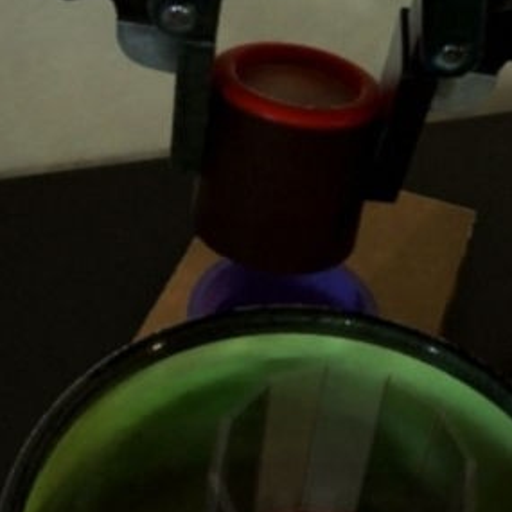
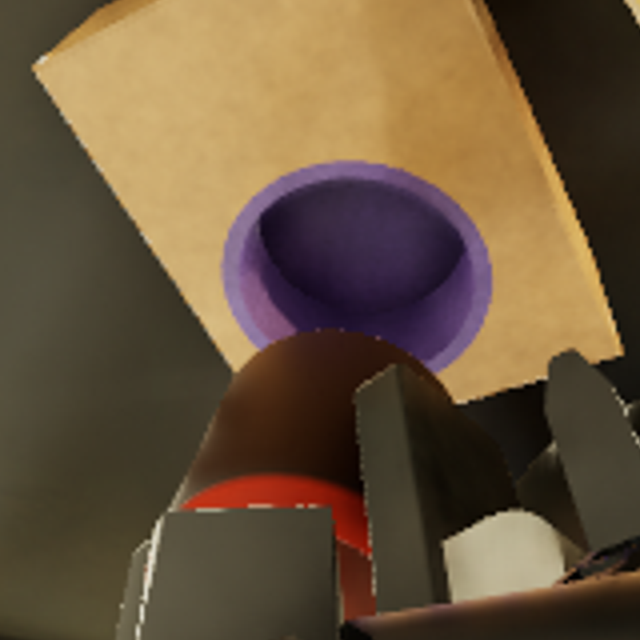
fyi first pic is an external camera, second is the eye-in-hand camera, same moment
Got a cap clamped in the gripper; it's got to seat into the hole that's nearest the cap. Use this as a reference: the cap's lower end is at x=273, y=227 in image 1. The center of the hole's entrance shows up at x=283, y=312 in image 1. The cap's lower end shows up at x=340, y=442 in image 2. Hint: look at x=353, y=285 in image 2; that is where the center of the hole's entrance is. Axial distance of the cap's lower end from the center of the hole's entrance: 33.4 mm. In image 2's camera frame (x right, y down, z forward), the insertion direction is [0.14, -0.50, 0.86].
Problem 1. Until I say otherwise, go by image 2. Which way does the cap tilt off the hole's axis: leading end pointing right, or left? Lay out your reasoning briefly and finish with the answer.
Leading end at x=340, y=442
10 mm back along its center line: x=330, y=479
If it were straight, that would be at x=335, y=490
The difference has a component of 5.5 px left
At about 6.94 px/mm, that's 5.5 / 6.94 = 0.8 mm
Its rear end leans asin(0.8 / 10) = 5° that way, so its leading end points right
So: right

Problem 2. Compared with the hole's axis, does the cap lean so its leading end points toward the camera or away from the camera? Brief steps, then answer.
Leading end at x=340, y=442
10 mm back along its center line: x=330, y=479
If it were straight, that would be at x=335, y=490
The difference has a component of 8.9 px toward the camera
At about 4.99 px/mm, that's 8.9 / 4.99 = 1.8 mm
Its rear end leans asin(1.8 / 10) = 10° that way, so its leading end points away from the camera
So: away

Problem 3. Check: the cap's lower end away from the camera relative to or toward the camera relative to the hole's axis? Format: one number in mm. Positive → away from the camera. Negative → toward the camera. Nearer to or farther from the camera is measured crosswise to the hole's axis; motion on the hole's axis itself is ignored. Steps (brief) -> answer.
Image 2: leading end at x=340, y=442, hole at x=353, y=285
Image 1: leading end at x=273, y=227, hole at x=283, y=312
Let g be the gap along the axis, d the offset away from image 2's camera, and s the offset to the right in image 2
s ≈ 1.1 mm
In image 2 it looks 24.4 mm out along the axis: 0.55 g + 0.84 d = 24.4
In image 1 it looks 19.0 mm out along the axis: 0.7 g - 0.5 d - 0.51 s = 19.0
Solving: g = 33.2 mm, d = 7.3 mm
So: 7.3
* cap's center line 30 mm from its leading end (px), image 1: x=296, y=109
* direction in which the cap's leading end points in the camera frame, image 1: [-0.17, 0.79, 0.59]
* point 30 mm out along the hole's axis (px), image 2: x=340, y=390
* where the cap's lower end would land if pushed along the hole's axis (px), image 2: x=355, y=318
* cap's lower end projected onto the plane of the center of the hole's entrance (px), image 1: x=264, y=326
